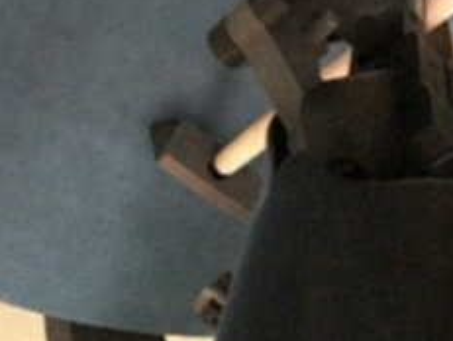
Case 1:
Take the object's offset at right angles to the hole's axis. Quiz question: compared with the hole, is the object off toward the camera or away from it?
Away from it
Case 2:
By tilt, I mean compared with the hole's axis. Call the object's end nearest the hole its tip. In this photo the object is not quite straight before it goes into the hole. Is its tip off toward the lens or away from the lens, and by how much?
Away from the lens, 2°
